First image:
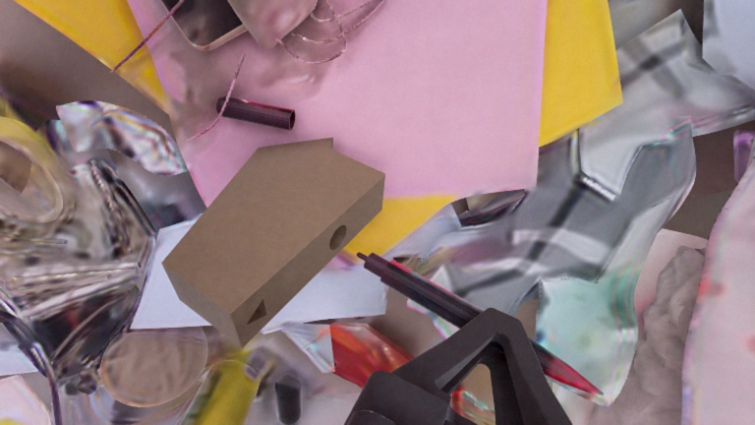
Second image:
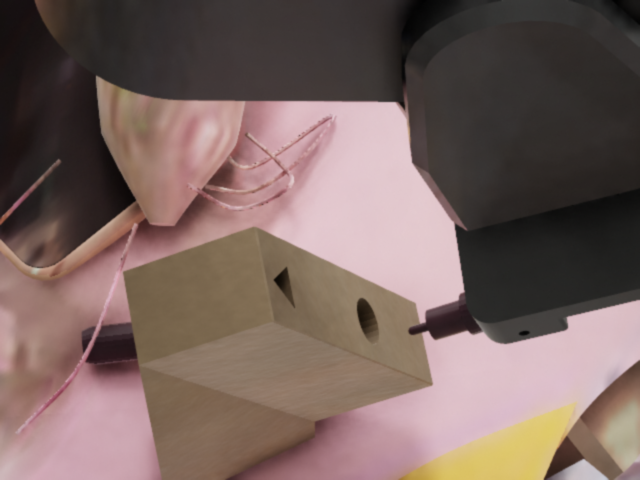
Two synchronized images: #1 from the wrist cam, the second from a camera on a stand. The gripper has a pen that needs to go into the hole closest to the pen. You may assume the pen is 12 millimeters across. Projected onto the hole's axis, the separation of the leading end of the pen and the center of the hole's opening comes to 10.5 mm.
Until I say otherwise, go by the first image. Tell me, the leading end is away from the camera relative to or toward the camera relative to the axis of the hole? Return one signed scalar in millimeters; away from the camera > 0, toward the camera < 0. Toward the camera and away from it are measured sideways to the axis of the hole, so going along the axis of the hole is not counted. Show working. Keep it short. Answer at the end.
The first image: leading end at [357, 253], hole at [338, 237]
The second image: leading end at [408, 332], hole at [368, 321]
Let g be the gap along the axis, d the offset away from the first image's camera, and s the offset downward in the first image
s ≈ 2.4 mm
In the first image it looks 12.0 mm out along the axis: 0.91 g + 0.42 d = 12.0
In the second image it looks 6.3 mm across the axis (down is positive): 0.95 d + 0.33 s = 6.3
Solving: g = 10.5 mm, d = 5.8 mm
Answer: 5.8
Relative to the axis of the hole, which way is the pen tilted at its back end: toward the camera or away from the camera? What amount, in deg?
0°
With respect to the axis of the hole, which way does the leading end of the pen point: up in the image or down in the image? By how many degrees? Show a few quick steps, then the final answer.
Leading end at [357, 253]
50 mm back along its center line: [447, 305]
If it were straight, that would be at [448, 304]
The difference has a component of 1.1 px down in the image
At about 2.26 px/mm, that's 1.1 / 2.26 = 0.5 mm
Its back end leans asin(0.5 / 50) = 1° that way, so its leading end points up in the image
Answer: 1° up
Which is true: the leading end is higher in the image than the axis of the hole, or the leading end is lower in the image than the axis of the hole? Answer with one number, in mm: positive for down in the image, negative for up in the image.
2.4
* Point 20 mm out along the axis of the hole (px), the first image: [371, 256]
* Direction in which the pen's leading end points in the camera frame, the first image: [-0.83, -0.43, 0.36]
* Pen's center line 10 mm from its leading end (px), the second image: [441, 322]
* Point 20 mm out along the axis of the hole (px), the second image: [433, 300]
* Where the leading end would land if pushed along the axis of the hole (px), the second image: [374, 342]
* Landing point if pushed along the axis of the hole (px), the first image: [340, 244]
